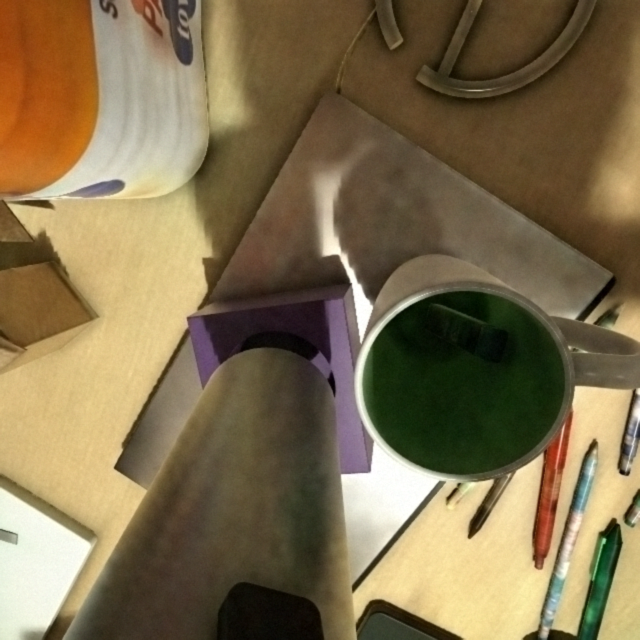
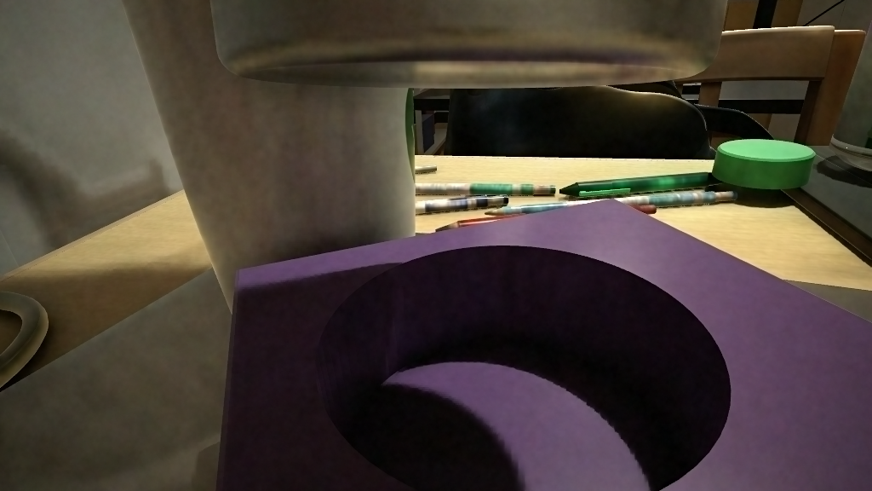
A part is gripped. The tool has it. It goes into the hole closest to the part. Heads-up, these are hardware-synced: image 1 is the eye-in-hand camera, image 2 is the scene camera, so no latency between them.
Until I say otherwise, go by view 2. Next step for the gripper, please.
Tilt the part's back end 10 degrees toward the camera, pivoting on its leading end. Shift the part 8.7 mm right and 4.9 mm toward the camera. Then slide it straight in.
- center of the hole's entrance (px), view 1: (277, 387)
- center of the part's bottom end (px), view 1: (269, 407)
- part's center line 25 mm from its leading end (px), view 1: (264, 431)
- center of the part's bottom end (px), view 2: (460, 80)
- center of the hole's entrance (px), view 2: (509, 330)
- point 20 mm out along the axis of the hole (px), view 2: (511, 239)
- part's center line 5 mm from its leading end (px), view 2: (461, 47)
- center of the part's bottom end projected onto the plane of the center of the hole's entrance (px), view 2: (466, 315)
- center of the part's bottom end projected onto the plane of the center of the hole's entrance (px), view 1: (288, 377)
